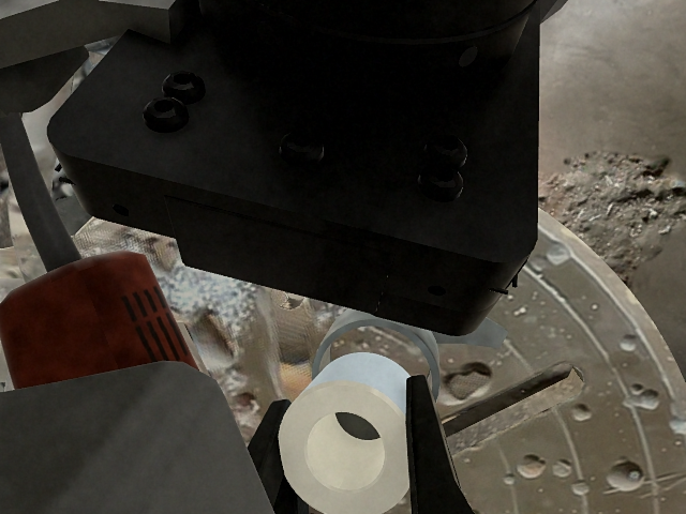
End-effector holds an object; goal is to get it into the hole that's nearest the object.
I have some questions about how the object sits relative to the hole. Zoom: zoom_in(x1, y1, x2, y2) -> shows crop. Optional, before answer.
zoom_in(250, 254, 510, 514)
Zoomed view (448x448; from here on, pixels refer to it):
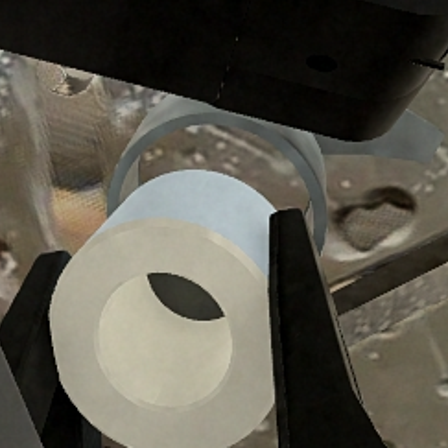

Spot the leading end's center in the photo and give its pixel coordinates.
(199,264)

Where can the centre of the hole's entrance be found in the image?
(214,218)

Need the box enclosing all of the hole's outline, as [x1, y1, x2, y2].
[117, 124, 314, 309]

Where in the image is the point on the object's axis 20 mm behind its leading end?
(179,308)

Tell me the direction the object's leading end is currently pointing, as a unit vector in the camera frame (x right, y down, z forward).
[0.20, -0.04, 0.98]

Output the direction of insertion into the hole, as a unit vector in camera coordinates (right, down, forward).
[0.16, -0.17, 0.97]

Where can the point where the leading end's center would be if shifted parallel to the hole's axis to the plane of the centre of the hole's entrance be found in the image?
(202,255)

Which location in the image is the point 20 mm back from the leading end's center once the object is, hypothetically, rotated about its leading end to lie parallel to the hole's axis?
(184,324)

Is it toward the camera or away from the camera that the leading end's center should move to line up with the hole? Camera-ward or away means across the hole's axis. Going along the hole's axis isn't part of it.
Toward

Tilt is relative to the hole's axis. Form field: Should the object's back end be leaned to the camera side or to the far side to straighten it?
The back end should be leaned 6.3° to the far side.

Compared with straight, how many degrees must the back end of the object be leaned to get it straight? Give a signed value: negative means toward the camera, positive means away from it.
+6.3°

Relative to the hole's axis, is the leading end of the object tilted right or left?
Right

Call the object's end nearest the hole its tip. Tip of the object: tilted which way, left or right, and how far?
4.1° to the right
